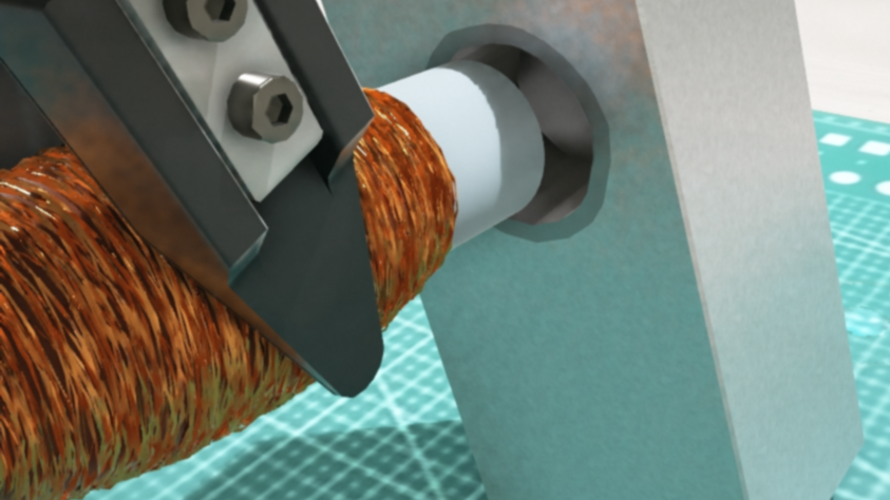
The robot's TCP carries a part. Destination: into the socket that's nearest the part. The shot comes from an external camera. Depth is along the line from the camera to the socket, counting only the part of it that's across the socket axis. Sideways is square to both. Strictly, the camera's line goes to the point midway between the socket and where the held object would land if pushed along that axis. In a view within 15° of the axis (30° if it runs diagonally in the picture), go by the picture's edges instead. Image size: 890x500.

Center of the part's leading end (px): [476, 141]
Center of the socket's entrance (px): [511, 136]
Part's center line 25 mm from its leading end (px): [363, 193]
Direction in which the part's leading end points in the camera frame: [0.57, -0.36, 0.74]
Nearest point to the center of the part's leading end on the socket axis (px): [495, 146]
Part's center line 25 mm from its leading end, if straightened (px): [366, 211]
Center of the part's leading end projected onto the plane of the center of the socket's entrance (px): [492, 130]
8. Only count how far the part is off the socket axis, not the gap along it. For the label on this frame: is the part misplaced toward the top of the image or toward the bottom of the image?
Top
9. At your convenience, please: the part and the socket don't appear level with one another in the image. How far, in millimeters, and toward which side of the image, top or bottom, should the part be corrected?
Toward the bottom, 2.2 mm
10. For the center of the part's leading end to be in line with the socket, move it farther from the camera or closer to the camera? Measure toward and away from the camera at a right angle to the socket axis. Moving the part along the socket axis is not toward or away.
Closer
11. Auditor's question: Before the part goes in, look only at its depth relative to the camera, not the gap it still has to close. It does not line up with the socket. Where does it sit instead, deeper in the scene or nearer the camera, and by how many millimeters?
Deeper in the scene, 2.6 mm
